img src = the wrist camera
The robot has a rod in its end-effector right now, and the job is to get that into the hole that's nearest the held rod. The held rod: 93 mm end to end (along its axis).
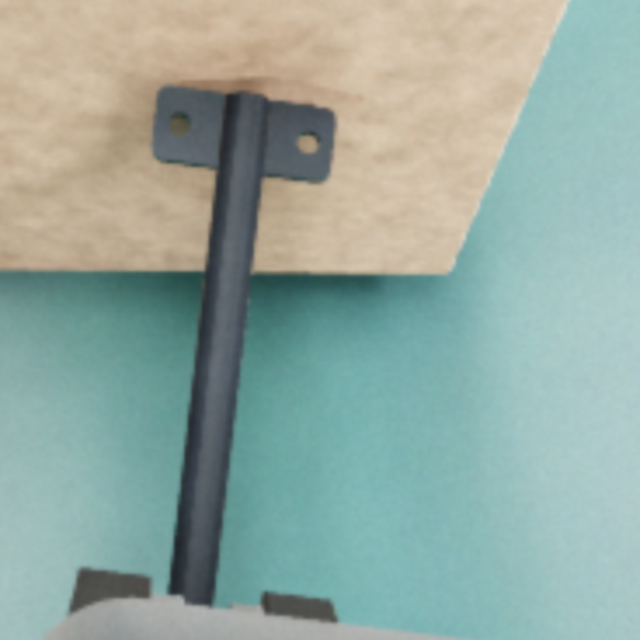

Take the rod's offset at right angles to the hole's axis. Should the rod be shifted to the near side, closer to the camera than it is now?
No
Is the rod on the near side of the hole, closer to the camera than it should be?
Yes
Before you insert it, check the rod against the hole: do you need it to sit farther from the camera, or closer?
Farther
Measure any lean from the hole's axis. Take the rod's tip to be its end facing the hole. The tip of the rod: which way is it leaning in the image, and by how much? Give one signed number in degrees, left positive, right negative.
-6.0°
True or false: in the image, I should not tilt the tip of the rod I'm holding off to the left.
False
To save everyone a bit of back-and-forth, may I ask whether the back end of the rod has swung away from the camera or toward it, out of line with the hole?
Away
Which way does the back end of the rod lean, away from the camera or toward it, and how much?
Away from the camera, 11.5 degrees.
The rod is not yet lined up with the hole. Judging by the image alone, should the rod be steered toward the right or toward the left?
Toward the right
